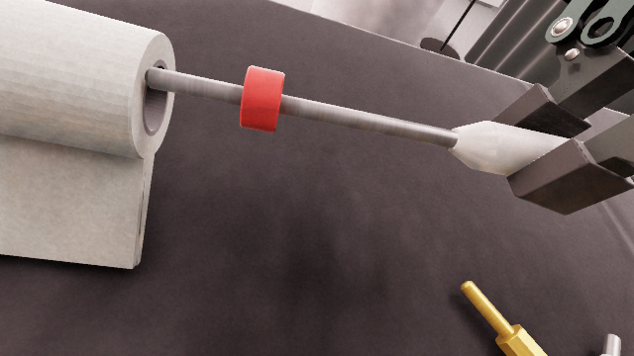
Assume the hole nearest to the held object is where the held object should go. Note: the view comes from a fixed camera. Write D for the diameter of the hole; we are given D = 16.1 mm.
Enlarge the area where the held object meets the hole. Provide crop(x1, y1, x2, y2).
crop(90, 0, 390, 300)
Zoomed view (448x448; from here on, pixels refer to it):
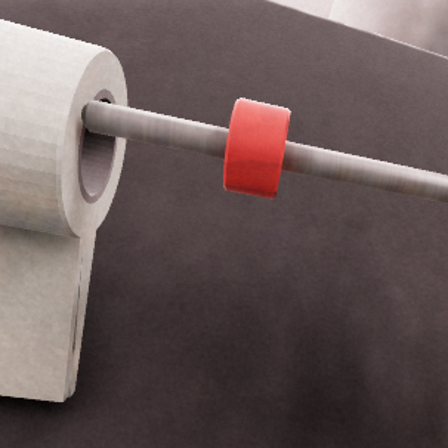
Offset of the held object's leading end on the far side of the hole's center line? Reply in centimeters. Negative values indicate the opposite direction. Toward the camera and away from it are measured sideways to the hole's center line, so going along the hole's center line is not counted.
-1.0
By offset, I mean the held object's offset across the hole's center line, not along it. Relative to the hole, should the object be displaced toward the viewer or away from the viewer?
Away from the viewer
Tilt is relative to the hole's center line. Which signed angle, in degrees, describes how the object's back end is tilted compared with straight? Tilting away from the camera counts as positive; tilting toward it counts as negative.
-2.3°
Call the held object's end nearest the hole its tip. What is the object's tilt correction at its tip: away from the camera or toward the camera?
The tip needs 2.3° toward the camera.
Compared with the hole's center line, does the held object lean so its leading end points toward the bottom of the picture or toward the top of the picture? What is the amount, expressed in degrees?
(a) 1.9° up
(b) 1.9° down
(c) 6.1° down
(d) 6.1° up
b
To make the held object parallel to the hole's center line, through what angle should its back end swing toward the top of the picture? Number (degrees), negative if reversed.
-1.9
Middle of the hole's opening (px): (99, 147)
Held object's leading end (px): (85, 114)
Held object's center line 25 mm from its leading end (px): (257, 150)
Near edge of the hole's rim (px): (82, 145)
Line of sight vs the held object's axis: 69.4°
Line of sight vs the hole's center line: 73.4°
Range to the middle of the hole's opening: 8.9 cm
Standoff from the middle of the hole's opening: 0.0 cm
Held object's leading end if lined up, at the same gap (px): (101, 148)
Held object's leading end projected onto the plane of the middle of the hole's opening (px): (82, 114)
